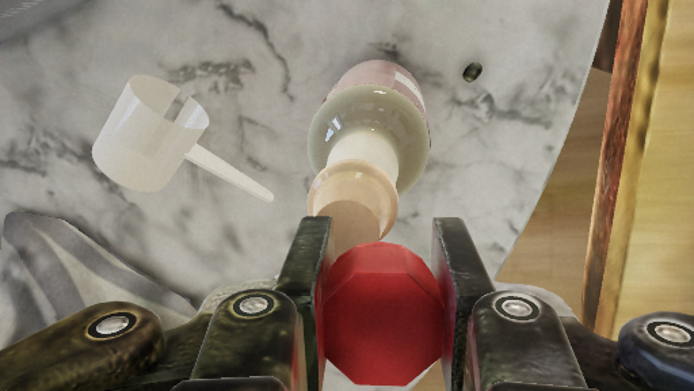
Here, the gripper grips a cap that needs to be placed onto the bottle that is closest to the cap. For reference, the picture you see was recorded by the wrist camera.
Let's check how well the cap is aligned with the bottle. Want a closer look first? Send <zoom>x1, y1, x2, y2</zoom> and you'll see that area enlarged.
<zoom>250, 131, 510, 391</zoom>
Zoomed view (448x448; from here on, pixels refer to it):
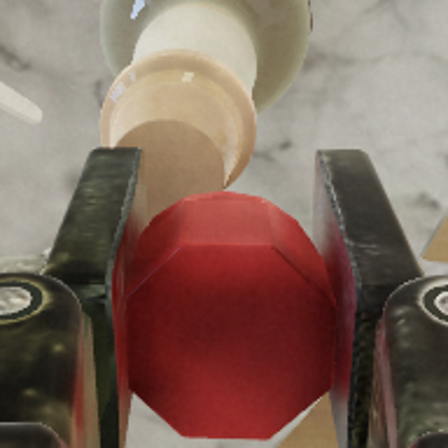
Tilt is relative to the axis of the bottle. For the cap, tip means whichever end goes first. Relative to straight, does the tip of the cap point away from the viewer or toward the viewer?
away
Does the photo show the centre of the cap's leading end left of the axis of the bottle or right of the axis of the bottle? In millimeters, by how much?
10.0 mm right
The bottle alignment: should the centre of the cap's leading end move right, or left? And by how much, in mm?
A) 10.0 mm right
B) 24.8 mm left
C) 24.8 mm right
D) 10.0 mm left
D
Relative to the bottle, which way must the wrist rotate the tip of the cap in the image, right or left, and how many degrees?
Right, 2.5 degrees
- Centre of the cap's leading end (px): (224, 283)
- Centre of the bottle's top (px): (166, 175)
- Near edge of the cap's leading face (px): (240, 191)
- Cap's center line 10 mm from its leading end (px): (225, 323)
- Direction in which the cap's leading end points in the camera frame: [0.04, -0.27, 0.96]
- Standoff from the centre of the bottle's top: 27.7 mm
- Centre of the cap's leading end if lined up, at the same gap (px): (143, 266)
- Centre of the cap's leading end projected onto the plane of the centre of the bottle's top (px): (232, 188)
